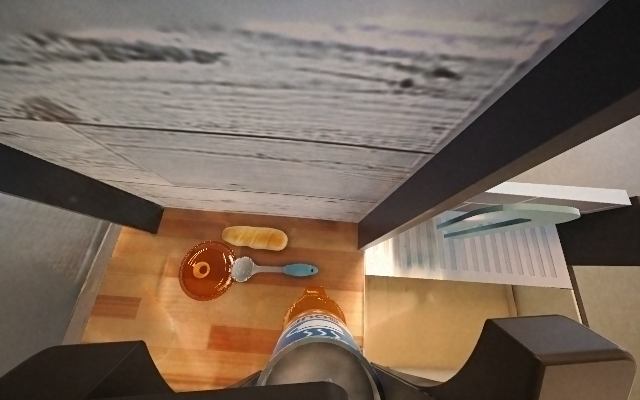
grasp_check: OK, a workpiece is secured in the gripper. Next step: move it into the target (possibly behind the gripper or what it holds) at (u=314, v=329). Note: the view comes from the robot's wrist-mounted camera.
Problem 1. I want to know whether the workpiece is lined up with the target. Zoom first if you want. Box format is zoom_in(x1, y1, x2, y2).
zoom_in(220, 180, 440, 400)
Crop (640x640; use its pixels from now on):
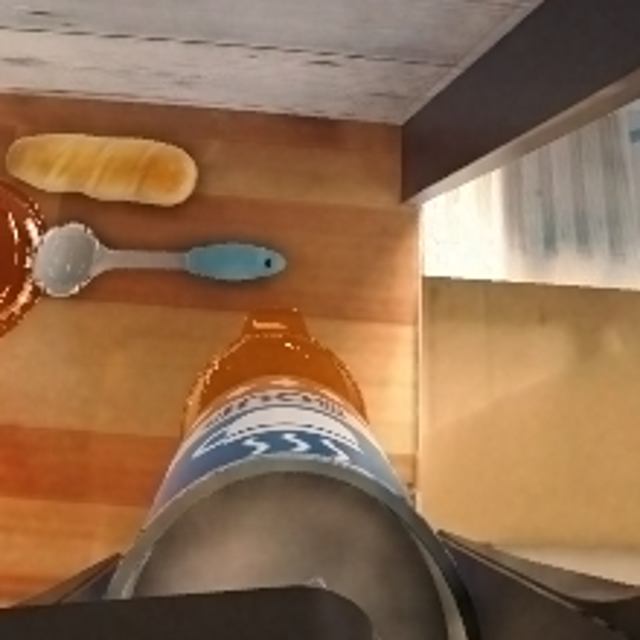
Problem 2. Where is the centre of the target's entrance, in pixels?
[275, 434]
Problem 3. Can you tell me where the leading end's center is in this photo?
[278, 500]
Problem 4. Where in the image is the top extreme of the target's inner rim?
[275, 335]
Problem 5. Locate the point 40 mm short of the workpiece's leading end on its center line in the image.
[282, 571]
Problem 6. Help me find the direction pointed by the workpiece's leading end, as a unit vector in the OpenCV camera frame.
[-0.04, 0.31, 0.95]
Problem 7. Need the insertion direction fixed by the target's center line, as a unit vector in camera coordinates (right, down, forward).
[-0.04, 0.29, 0.95]
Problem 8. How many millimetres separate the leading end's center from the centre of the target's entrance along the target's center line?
Can't tell exactly from this far: roughly 85 to 117 mm. A closer look would help.
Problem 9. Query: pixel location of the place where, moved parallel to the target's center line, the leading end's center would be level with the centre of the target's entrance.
[274, 407]
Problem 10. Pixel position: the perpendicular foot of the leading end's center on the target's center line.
[279, 543]
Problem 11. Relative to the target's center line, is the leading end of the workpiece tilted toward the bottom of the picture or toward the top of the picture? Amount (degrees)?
down, 0.6°
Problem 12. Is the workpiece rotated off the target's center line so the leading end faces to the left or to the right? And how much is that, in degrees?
right, 0.1°
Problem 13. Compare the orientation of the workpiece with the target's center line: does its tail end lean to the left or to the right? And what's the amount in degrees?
left, 0.1°
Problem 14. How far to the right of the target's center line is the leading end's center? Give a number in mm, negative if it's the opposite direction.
-0.4
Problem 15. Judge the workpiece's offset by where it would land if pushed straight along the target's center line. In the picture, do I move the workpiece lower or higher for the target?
Move it lower in the picture.
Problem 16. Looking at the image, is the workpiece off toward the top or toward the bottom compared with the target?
It's off toward the top of the image.
